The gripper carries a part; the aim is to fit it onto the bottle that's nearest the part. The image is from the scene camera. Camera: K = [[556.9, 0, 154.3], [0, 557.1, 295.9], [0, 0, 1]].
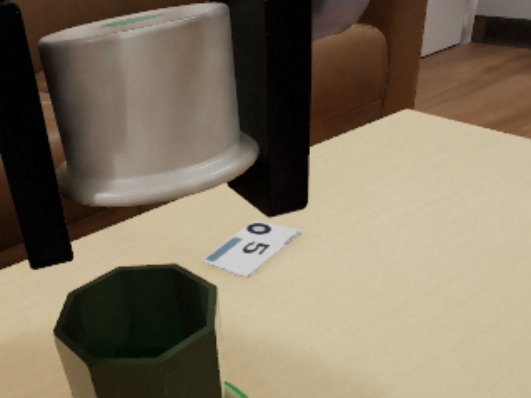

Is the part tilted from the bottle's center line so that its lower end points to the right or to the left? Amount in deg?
right, 1 deg

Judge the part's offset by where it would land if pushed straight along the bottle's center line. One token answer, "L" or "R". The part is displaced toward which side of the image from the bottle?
R

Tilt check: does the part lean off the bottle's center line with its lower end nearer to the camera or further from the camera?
nearer

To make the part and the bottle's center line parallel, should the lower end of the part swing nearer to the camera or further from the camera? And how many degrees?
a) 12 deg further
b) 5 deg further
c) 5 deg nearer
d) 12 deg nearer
b

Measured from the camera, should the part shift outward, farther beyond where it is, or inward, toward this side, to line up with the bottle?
Inward

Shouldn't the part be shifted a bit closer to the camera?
Yes

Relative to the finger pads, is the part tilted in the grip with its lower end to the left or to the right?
right

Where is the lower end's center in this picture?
[155, 167]

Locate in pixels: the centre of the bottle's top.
[136, 308]

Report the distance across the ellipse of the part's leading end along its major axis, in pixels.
207 px

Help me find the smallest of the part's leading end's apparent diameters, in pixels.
65 px

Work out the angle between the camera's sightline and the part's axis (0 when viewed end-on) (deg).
73 deg

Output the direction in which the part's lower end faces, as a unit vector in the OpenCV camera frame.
[0.17, 0.85, 0.50]

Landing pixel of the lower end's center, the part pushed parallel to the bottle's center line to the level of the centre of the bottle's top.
[168, 253]

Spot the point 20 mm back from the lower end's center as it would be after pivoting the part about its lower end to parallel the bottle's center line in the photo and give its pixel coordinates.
[137, 46]
